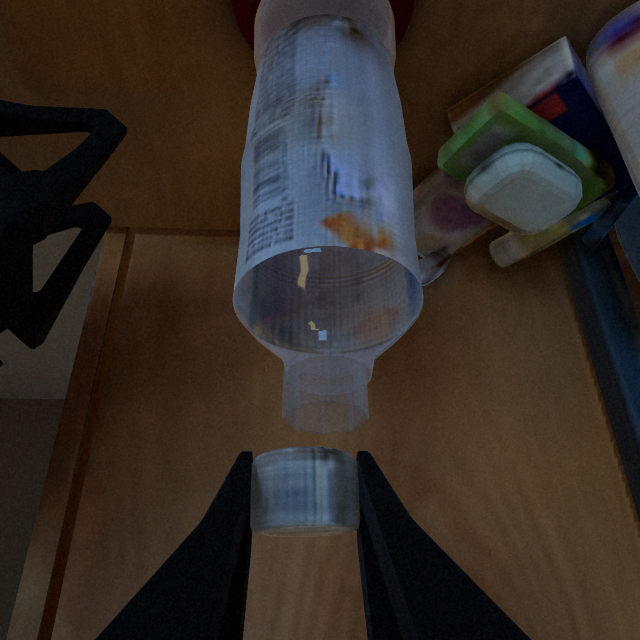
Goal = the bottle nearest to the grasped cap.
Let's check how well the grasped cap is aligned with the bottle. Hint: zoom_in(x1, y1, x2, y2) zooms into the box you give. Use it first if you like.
zoom_in(190, 340, 420, 570)
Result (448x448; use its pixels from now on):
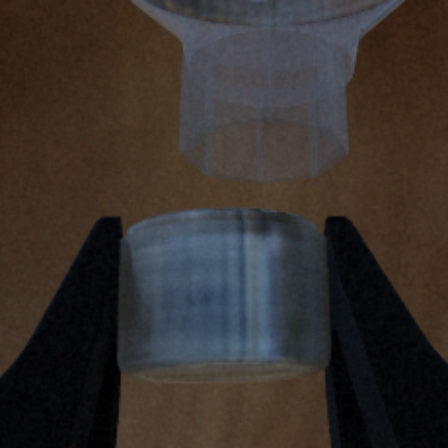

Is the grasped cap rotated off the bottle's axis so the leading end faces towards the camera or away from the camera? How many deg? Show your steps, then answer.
If it were straight, the grasped cap would be seen about 70° from end-on
It's seen about 77° from end-on
Its back end leans 77 - 70 = 7° away from the camera, so its leading end points towards the camera
=> towards, 7 degrees

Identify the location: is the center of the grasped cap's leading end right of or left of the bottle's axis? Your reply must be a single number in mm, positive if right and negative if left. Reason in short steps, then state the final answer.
Leading end at (222, 229), bottle at (263, 153)
Gap along the axis ≈ 9.6 mm
Pushed straight on, it lands at (223, 165)
Its miss has a component of 40.3 px left
Scale that way ≈ 6.95 px/mm
Offset = 40.3 / 6.95 = 5.8 mm
=> -5.8

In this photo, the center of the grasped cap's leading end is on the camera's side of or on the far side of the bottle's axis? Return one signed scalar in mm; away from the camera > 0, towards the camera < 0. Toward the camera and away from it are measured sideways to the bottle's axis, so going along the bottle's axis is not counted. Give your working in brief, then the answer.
Leading end at (222, 229), bottle at (263, 153)
Gap along the axis ≈ 9.6 mm
Pushed straight on, it lands at (223, 165)
Its miss has a component of 12.1 px away from the camera
Scale that way ≈ 2.76 px/mm
Offset = 12.1 / 2.76 = 4.4 mm
=> 4.4
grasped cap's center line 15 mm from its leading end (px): (224, 340)
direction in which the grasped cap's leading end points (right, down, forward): [-0.02, -0.90, 0.44]
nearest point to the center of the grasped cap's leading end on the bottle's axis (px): (264, 218)
